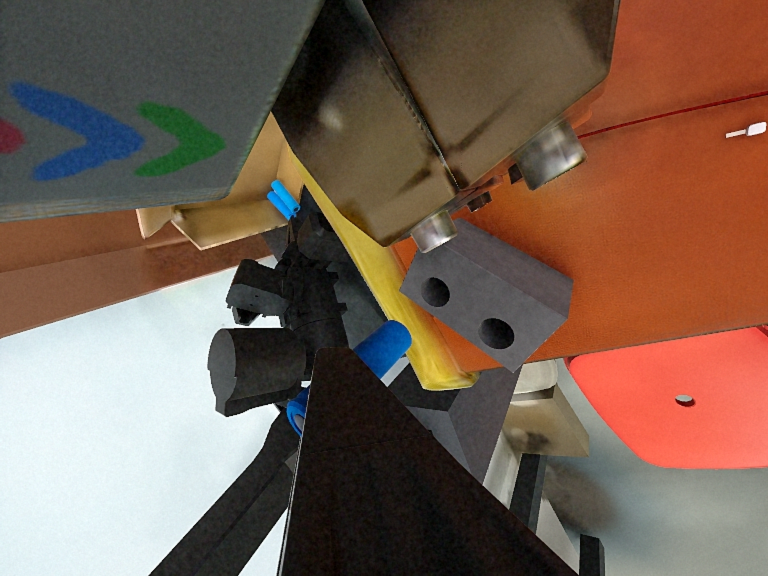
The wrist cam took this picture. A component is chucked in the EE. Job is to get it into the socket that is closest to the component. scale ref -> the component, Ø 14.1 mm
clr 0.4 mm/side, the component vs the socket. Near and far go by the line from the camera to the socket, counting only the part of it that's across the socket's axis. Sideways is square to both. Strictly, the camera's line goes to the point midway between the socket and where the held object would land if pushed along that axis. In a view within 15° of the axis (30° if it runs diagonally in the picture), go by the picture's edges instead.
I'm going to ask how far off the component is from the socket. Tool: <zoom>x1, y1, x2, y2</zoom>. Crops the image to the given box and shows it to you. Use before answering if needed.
<zoom>330, 250, 480, 400</zoom>
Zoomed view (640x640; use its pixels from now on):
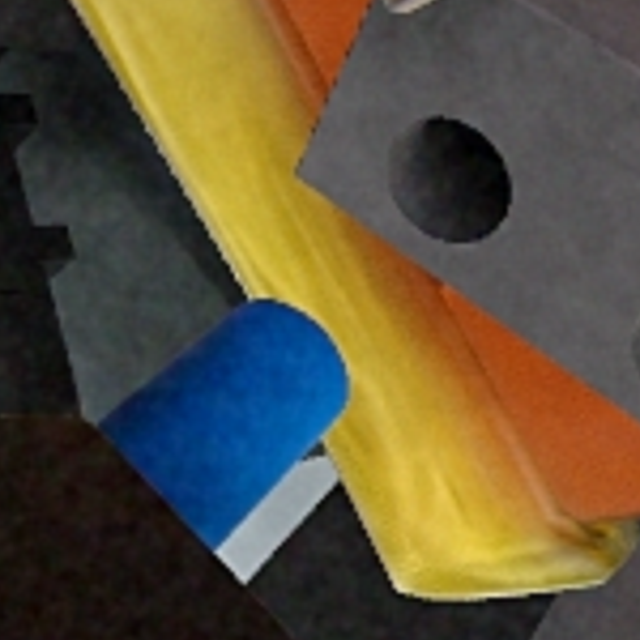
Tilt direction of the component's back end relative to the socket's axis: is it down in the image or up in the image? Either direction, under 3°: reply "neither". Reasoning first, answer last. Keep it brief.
Leading end at (288, 360)
20 mm back along its center line: (163, 479)
If it were straight, that would be at (160, 475)
The difference has a component of 4.8 px down in the image
At about 12.21 px/mm, that's 4.8 / 12.21 = 0.4 mm
Its back end leans asin(0.4 / 20) = 1° that way, so its leading end points up in the image
Answer: neither
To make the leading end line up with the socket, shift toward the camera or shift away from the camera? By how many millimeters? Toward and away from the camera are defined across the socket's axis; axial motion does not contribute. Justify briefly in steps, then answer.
Leading end at (288, 360), socket at (446, 181)
Gap along the axis ≈ 28.6 mm
Pushed straight in, it lands at (422, 241)
Its miss has a component of 58.1 px away from the camera
Scale that way ≈ 7.3 px/mm
Offset = 58.1 / 7.3 = 8.0 mm
Answer: 8.0 mm toward
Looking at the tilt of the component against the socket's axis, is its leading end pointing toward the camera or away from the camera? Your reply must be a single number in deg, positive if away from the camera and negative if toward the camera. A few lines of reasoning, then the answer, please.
If it were straight, the component would be seen about 46° from end-on
It's seen about 46° from end-on
Its back end leans 46 - 46 = 0°
Answer: 0
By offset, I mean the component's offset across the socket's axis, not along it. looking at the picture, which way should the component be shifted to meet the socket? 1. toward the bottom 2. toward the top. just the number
2
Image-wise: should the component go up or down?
Up
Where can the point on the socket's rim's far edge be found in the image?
(405, 217)
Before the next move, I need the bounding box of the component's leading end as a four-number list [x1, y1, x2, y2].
[228, 294, 353, 425]
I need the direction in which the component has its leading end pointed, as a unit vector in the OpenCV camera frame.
[0.56, -0.37, 0.74]
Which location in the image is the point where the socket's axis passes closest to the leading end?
(312, 293)
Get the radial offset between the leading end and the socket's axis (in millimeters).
8.6
